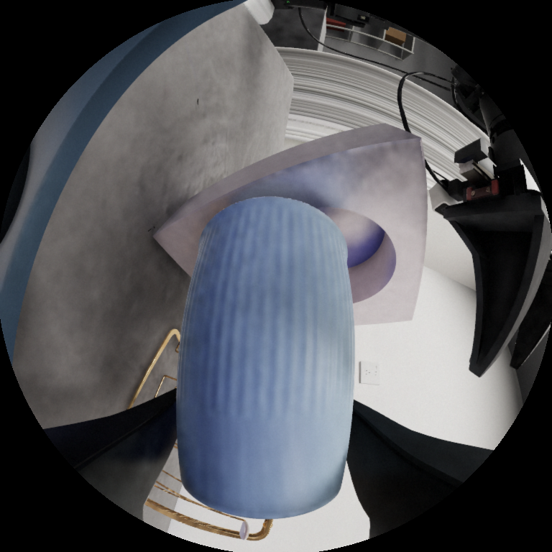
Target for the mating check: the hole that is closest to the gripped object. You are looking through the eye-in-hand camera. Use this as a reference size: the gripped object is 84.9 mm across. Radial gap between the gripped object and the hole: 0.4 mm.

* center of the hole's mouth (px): (328, 268)
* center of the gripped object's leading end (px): (272, 263)
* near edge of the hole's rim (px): (347, 209)
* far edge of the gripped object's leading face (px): (271, 303)
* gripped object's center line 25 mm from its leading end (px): (269, 301)
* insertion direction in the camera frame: [0.23, -0.76, 0.61]
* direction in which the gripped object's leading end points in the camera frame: [0.03, -0.77, 0.64]
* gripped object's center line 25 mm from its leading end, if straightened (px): (259, 300)
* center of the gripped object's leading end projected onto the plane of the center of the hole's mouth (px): (276, 250)

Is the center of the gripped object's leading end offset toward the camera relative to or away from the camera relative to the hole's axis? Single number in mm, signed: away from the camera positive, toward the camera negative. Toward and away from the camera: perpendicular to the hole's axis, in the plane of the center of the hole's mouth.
-6.1

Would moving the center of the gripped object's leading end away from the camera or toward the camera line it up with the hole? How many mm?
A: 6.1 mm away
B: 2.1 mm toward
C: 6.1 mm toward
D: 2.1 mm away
A
